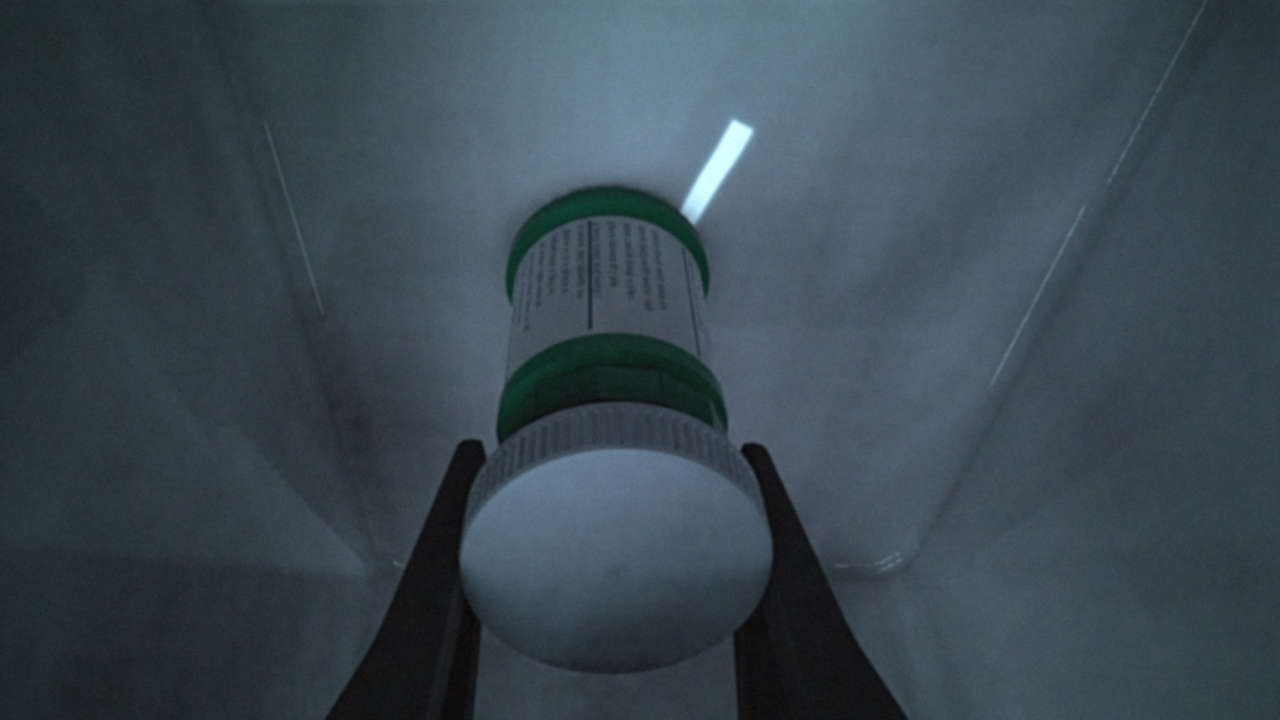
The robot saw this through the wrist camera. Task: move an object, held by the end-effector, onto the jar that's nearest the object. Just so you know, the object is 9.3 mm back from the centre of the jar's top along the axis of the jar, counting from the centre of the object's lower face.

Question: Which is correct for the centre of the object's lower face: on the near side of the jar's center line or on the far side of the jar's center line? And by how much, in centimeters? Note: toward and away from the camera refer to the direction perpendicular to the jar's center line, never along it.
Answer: near side, 0.2 cm

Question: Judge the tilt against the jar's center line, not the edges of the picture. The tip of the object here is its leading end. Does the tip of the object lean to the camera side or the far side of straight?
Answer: It leans to the far side, by 13°.

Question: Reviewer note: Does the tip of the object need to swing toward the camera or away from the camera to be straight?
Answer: The tip needs to swing 13° toward the camera.
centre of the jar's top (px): (614, 478)
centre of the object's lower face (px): (615, 524)
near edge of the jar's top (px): (611, 397)
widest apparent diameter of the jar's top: 235 px
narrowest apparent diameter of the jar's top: 143 px
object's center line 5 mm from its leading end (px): (616, 550)
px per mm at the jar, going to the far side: 4.1
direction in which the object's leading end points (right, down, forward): [-0.05, -0.51, 0.86]
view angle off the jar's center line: 53 deg
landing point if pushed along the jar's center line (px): (614, 471)
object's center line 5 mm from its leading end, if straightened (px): (616, 556)
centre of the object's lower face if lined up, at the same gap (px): (615, 531)
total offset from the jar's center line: 0.2 cm
